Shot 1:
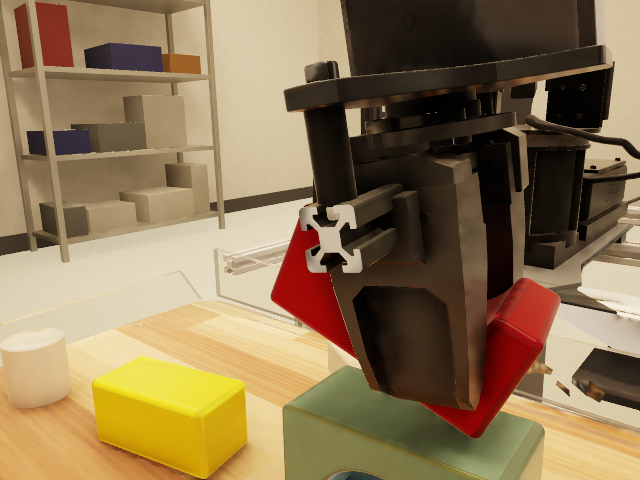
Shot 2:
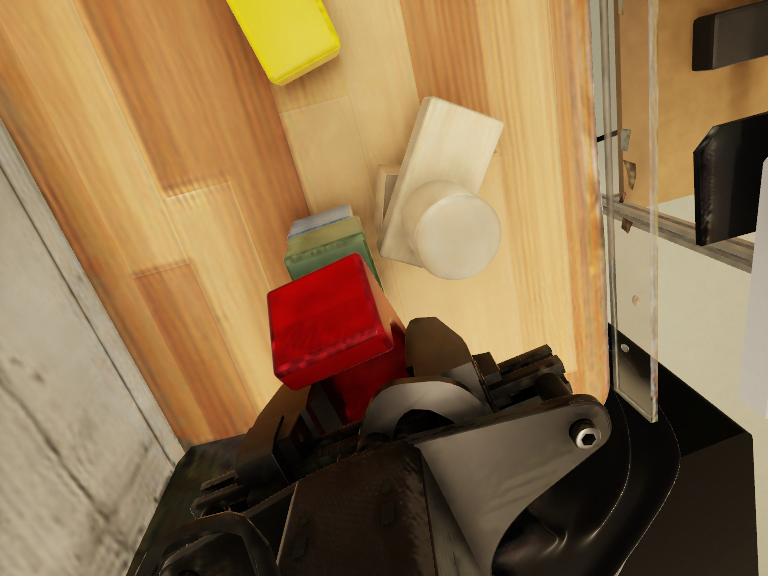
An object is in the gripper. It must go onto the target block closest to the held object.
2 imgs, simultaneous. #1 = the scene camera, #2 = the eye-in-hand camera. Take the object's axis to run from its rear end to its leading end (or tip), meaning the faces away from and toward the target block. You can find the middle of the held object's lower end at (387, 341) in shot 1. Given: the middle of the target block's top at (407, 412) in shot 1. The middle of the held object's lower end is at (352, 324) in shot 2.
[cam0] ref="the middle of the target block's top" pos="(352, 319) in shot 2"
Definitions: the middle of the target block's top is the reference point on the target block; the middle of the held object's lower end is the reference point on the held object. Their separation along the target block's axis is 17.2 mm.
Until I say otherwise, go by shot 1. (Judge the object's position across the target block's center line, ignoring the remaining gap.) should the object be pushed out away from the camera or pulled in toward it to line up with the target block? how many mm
pulled in toward the camera, 4.7 mm

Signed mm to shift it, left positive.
-5.2 mm

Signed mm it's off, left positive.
5.2 mm

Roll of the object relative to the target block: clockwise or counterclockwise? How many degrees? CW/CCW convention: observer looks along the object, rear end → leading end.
7 degrees counterclockwise

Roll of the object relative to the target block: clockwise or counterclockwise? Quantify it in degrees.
7 degrees counterclockwise

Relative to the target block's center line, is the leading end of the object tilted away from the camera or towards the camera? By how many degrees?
13 degrees away

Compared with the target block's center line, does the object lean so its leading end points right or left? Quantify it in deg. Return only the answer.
22 degrees left

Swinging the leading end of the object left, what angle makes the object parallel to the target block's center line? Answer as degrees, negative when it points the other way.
-22

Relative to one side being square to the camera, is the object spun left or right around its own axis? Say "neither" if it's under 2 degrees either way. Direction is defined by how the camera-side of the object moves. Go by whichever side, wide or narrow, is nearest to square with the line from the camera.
left

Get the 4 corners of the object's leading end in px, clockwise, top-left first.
(265, 300), (323, 266), (504, 381), (476, 445)

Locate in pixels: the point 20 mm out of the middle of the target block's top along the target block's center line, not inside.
(408, 340)

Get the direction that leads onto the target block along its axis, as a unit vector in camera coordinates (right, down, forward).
[0.03, 0.97, 0.22]

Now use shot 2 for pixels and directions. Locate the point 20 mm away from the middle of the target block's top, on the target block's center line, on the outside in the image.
(354, 346)

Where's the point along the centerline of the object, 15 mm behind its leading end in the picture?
(361, 361)

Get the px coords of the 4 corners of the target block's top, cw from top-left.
(281, 261), (363, 232), (413, 370), (342, 395)

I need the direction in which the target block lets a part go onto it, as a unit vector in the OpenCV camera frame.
[-0.11, -0.38, 0.92]

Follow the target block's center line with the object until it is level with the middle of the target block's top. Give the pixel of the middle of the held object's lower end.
(350, 302)

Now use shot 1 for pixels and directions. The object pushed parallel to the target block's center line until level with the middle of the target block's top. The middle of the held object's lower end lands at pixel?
(387, 402)

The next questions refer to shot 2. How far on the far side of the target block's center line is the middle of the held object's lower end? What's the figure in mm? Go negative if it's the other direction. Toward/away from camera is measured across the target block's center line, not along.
-7.0

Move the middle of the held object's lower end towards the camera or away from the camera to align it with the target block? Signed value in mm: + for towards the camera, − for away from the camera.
-7.0
